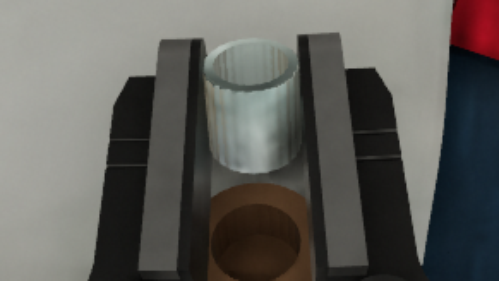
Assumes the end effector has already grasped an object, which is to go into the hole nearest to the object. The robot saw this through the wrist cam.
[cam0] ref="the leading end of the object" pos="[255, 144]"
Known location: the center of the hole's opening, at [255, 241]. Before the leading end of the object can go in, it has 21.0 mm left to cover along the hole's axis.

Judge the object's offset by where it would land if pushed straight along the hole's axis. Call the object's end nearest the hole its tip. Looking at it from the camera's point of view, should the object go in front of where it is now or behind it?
front
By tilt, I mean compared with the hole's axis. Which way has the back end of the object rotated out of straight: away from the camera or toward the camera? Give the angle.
Away from the camera, 9°
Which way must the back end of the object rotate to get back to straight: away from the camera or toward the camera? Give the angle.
Toward the camera, 9°
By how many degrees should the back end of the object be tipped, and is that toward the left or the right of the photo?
2°, toward the left.
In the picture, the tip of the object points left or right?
left
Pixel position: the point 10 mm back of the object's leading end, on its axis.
[252, 96]
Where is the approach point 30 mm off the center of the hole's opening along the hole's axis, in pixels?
[242, 128]
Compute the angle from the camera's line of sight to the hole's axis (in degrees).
34
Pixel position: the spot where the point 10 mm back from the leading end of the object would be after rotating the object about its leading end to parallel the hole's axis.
[251, 103]
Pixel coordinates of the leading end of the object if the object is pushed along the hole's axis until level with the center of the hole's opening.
[263, 220]
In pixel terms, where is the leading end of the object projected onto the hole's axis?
[247, 165]
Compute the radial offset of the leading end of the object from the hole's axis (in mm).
5
